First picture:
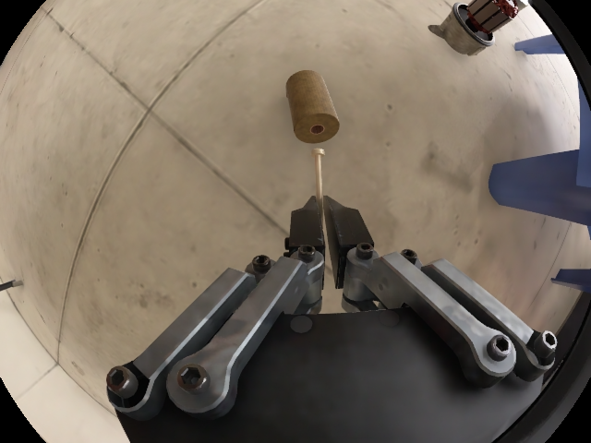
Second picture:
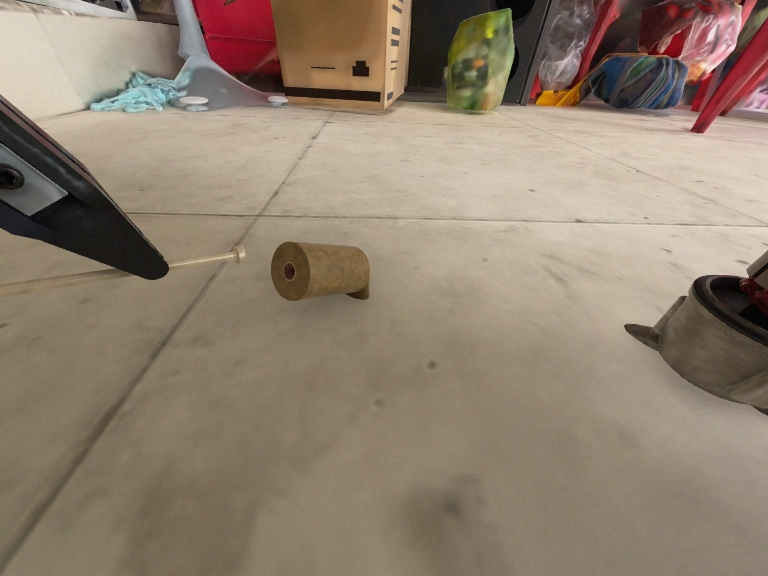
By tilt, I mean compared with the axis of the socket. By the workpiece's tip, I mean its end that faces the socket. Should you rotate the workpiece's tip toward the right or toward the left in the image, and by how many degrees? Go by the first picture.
Toward the left, 9.9°
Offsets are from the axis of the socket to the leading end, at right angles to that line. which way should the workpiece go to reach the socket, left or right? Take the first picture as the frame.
right
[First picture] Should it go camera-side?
No.
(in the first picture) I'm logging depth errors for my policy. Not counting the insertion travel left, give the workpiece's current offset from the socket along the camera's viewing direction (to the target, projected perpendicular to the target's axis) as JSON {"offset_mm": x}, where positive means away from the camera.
{"offset_mm": -8.0}
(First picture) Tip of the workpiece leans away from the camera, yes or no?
No
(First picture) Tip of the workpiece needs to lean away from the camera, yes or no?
Yes
